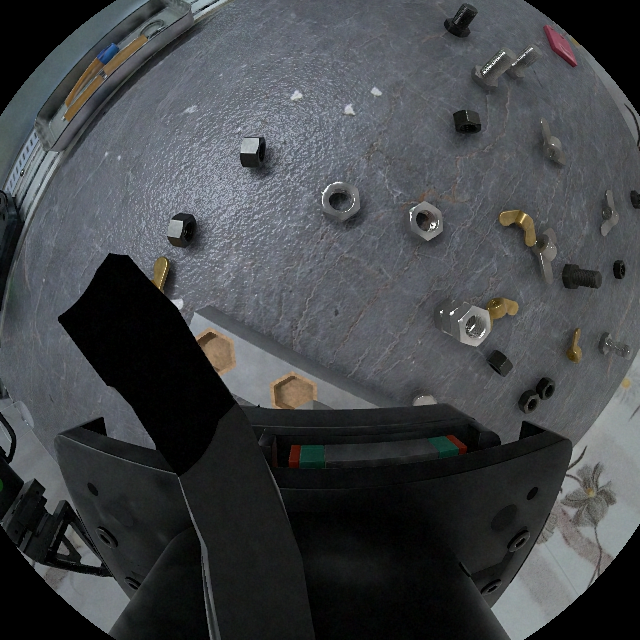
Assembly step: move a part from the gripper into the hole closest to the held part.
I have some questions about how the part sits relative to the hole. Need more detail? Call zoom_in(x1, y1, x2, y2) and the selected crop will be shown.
zoom_in(230, 320, 390, 480)
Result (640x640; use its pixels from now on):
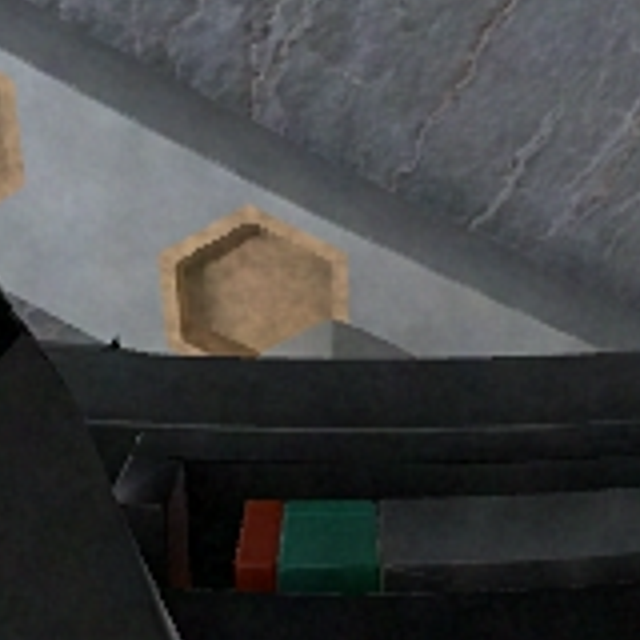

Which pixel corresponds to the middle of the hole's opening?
(254, 302)

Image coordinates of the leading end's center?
(335, 401)

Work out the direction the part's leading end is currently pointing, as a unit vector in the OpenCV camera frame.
[-0.01, -0.18, 0.98]

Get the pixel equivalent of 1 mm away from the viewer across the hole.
5.3

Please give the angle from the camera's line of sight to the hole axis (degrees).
29 deg

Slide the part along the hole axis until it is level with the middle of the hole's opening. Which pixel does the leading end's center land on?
(338, 295)

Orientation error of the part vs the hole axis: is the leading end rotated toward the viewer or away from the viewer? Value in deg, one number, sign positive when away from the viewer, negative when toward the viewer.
2

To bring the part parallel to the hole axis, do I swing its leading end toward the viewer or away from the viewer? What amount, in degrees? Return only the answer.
Toward, 2 deg

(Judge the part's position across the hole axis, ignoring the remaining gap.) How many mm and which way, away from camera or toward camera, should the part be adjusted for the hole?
3.0 mm away from the camera.

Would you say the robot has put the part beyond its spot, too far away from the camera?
No

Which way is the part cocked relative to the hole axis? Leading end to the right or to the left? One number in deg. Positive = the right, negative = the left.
0

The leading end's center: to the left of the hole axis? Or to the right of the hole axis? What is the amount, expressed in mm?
Right, 13.2 mm
